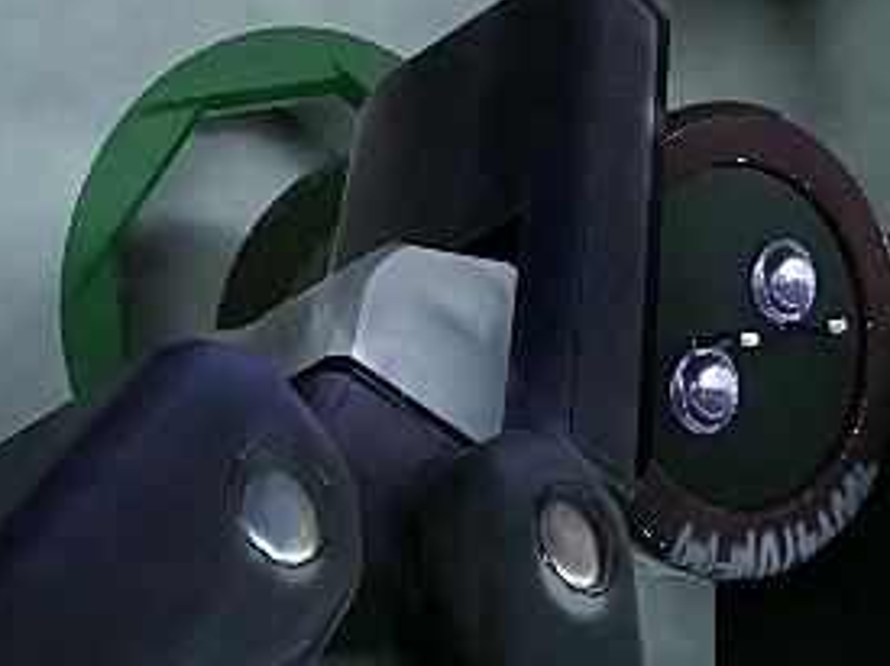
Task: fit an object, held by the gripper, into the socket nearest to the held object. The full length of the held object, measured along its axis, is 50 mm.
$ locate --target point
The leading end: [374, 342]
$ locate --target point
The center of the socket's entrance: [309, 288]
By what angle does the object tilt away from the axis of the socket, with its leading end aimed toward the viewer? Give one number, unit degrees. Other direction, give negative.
-1

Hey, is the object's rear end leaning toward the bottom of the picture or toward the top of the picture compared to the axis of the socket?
Down

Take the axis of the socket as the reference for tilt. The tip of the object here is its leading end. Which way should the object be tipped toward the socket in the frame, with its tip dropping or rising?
dropping

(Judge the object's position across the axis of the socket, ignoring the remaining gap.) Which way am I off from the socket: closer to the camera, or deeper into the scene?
Deeper into the scene.

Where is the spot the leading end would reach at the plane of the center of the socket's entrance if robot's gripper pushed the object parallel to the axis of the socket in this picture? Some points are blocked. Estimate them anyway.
[332, 346]

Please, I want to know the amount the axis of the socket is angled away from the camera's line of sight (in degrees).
31°

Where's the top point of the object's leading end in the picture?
[365, 153]

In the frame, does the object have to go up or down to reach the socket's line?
It has to go up in the frame.

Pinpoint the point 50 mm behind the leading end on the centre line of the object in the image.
[789, 332]

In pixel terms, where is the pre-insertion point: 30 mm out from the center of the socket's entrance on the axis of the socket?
[523, 260]
